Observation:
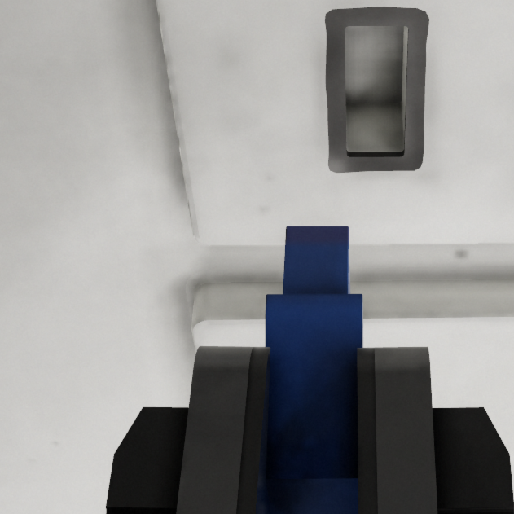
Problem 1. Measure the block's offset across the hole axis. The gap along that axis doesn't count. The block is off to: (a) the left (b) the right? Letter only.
a
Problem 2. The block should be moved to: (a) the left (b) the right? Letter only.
b
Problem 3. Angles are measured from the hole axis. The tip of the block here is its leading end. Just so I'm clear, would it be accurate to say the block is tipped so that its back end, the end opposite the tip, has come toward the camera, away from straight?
No
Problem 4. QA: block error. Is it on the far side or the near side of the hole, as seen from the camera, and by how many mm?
Far side, 2.5 mm
